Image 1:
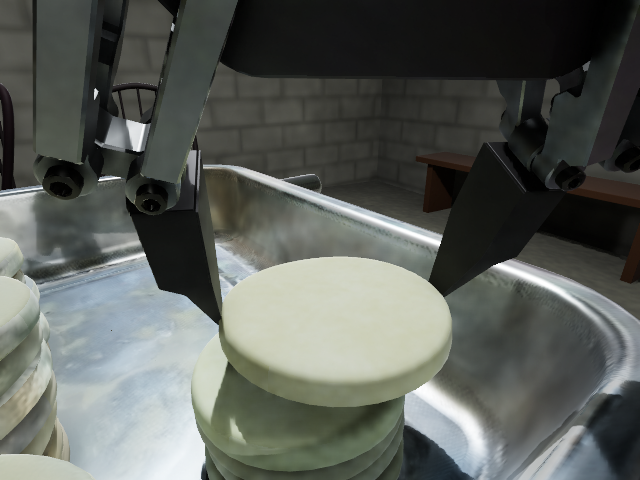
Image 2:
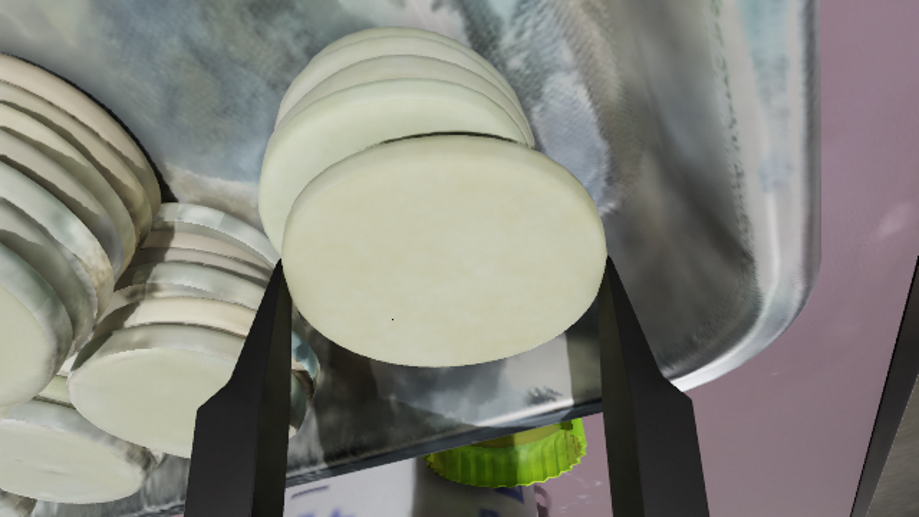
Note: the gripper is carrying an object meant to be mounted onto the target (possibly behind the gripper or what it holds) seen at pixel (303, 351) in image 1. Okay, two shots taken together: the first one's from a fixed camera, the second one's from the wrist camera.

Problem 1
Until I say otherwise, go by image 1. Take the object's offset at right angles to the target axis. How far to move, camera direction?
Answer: 1.6 mm toward the camera.
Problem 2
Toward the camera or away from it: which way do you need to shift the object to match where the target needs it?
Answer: Toward
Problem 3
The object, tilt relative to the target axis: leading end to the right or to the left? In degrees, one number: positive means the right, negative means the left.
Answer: -1
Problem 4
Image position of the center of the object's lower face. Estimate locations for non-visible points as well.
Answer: (334, 321)
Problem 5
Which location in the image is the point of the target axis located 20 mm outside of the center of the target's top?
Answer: (302, 303)
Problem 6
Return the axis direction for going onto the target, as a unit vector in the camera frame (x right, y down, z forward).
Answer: [0.00, 0.92, 0.39]
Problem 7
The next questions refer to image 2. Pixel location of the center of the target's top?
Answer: (403, 226)
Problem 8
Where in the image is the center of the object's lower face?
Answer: (445, 257)
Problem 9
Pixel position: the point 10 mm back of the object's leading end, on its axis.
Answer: (446, 288)
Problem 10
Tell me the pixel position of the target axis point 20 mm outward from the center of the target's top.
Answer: (399, 282)
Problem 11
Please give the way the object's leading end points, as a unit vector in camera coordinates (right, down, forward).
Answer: [-0.03, -0.71, 0.70]
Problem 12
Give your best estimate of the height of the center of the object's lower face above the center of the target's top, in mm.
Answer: 11.3
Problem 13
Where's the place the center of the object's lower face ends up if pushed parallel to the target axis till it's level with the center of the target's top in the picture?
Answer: (445, 227)
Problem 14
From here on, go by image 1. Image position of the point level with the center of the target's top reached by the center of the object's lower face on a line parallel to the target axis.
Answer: (333, 348)
